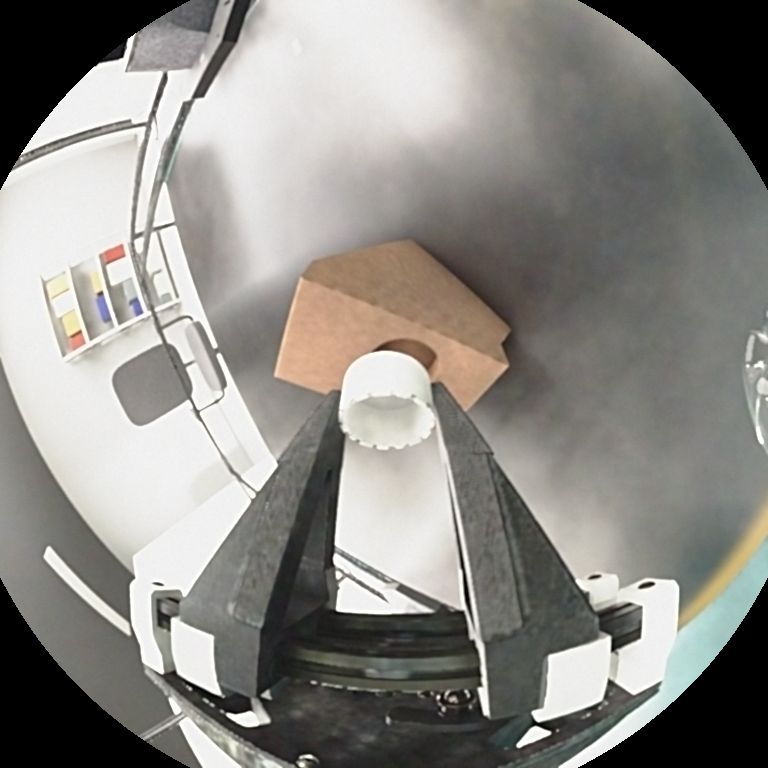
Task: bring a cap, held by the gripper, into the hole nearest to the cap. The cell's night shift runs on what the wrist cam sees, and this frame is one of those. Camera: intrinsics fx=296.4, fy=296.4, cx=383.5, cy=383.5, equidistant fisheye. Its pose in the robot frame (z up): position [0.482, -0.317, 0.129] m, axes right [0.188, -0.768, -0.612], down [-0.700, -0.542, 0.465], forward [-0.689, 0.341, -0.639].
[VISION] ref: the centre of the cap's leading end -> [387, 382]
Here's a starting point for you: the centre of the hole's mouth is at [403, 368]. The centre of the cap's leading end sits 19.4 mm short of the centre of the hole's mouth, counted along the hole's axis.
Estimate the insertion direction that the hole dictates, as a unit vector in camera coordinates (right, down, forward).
[0.05, -0.69, 0.72]
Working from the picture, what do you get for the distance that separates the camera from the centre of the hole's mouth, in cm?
12.6 cm
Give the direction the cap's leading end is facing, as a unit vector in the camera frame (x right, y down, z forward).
[0.02, -0.73, 0.69]
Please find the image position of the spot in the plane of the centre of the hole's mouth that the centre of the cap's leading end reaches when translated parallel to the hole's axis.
[389, 349]
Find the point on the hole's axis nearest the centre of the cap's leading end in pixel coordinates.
[403, 401]
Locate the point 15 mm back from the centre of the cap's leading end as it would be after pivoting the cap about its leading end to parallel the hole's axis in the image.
[385, 414]
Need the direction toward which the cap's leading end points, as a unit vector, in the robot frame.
[0.04, 0.61, -0.79]
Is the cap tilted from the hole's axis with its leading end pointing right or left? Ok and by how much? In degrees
Left, 2 degrees
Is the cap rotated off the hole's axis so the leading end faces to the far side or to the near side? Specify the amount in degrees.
Near side, 3 degrees
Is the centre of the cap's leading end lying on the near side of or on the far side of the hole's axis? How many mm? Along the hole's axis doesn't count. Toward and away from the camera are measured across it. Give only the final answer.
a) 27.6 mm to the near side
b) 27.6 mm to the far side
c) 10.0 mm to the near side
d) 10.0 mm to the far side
c
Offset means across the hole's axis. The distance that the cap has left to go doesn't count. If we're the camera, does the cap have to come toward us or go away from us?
away from us
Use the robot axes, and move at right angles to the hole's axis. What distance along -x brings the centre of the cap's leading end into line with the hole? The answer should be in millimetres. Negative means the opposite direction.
8.7
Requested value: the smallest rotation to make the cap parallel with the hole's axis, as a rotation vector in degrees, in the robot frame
[-2, 2, 1]
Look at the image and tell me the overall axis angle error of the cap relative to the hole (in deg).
3 degrees
